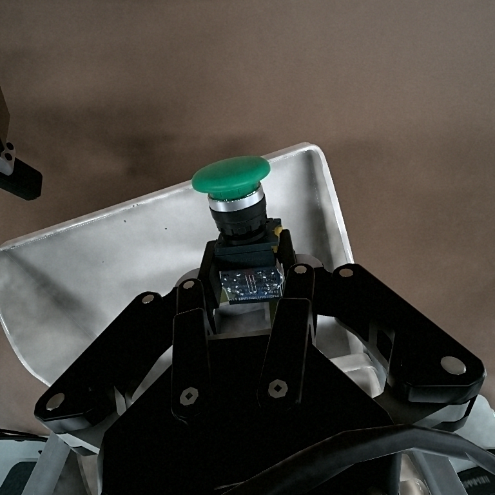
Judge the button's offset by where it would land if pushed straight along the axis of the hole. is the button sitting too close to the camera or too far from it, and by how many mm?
too far from the camera, 5.7 mm
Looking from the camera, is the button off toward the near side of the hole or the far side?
Far side
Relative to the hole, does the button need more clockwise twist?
No.
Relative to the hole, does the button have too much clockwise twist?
Yes.
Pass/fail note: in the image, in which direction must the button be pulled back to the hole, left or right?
Left
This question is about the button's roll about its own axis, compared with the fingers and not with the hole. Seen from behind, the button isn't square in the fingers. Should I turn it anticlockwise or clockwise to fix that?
anticlockwise
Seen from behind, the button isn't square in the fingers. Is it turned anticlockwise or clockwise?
clockwise
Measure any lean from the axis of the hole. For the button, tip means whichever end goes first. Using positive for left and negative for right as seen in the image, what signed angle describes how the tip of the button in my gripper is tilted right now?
8°
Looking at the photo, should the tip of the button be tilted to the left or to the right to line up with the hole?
To the right.
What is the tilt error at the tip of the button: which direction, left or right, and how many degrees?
Left, 8°
